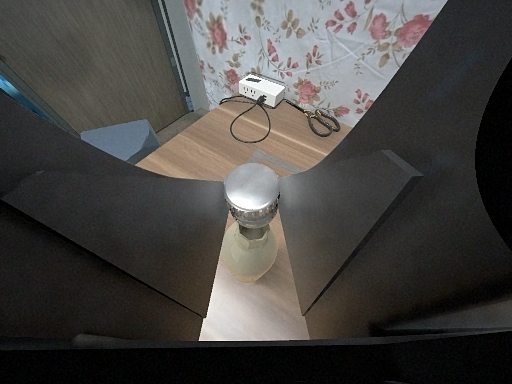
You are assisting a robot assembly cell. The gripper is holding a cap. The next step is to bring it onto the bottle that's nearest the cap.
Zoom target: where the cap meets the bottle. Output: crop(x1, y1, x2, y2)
crop(190, 180, 290, 280)
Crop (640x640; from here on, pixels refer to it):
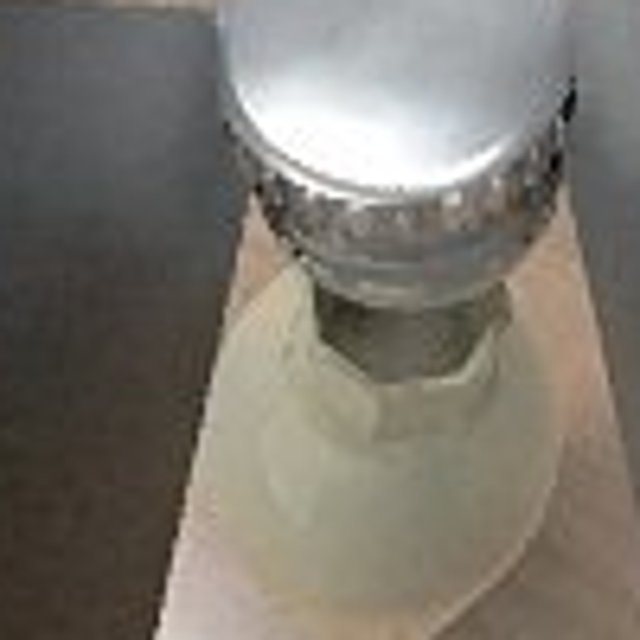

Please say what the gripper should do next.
Tilt the cap's tail end 6° right and 3° away from the camera, pivoting on its leading end. Shift the cap 1.3 mm right and 5.5 mm towards the camera. Then guide it straight on.
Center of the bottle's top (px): (404, 289)
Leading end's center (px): (410, 167)
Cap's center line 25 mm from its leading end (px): (394, 49)
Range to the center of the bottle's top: 13.4 cm
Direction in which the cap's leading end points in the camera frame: [0.05, 0.50, 0.87]
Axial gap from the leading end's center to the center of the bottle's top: 23.0 mm
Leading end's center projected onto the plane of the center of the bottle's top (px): (400, 247)
